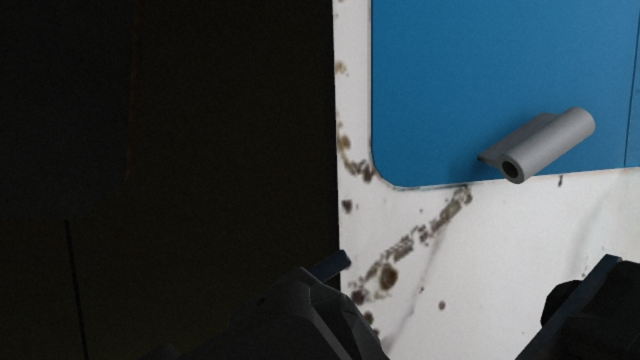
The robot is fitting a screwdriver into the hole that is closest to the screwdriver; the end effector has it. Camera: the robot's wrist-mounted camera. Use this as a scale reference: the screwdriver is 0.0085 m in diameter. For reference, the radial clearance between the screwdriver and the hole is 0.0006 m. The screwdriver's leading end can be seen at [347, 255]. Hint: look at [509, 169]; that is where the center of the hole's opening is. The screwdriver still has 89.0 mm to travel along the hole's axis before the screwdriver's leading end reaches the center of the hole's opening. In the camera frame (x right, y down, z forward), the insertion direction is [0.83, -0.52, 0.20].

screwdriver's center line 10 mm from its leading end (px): [329, 267]
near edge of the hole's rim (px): [514, 166]
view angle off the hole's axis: 58°
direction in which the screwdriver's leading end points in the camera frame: [0.84, -0.54, -0.01]
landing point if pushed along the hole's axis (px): [493, 156]
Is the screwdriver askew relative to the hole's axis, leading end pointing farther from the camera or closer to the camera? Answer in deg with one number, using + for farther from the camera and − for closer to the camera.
-12
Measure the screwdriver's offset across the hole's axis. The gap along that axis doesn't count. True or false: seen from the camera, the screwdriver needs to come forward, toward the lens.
True
